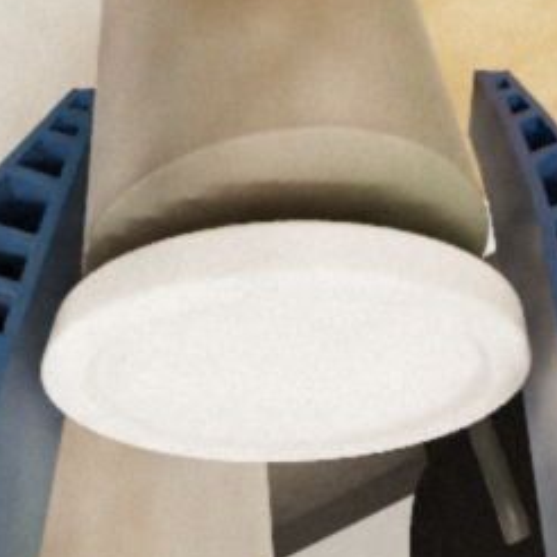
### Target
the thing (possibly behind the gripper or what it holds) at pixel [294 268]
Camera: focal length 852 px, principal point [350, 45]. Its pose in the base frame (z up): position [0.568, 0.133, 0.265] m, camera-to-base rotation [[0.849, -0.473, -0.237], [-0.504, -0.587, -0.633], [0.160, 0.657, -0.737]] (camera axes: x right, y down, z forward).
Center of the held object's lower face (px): [291, 334]
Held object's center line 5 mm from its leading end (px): [291, 390]
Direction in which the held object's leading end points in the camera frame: [-0.04, -0.74, 0.67]
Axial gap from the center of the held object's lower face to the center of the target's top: 5.6 mm
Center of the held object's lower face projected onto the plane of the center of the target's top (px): [285, 282]
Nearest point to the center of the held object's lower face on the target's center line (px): [300, 321]
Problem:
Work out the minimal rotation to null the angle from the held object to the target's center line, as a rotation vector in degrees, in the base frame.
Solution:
[-2, 9, 0]
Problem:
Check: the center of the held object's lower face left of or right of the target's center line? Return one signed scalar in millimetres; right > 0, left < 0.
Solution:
-1.0
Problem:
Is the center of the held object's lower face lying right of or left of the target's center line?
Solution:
Left
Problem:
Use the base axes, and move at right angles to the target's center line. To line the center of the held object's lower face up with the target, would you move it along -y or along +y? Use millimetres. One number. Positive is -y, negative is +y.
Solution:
-1.3
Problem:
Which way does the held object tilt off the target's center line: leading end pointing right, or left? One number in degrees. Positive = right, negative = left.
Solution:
6.8
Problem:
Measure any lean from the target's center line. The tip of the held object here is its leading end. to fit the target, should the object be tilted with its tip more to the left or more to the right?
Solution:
left
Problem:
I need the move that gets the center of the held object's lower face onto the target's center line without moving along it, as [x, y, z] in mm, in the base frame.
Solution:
[1.8, 1.3, 0.0]
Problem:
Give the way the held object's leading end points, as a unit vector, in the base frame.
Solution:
[0.16, 0.04, -0.99]
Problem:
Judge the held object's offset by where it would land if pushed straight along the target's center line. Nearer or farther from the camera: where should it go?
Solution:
nearer
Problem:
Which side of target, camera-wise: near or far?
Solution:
Far.
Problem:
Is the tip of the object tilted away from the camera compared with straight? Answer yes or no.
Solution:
no
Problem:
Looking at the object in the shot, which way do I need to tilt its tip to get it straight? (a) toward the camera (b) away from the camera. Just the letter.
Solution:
b
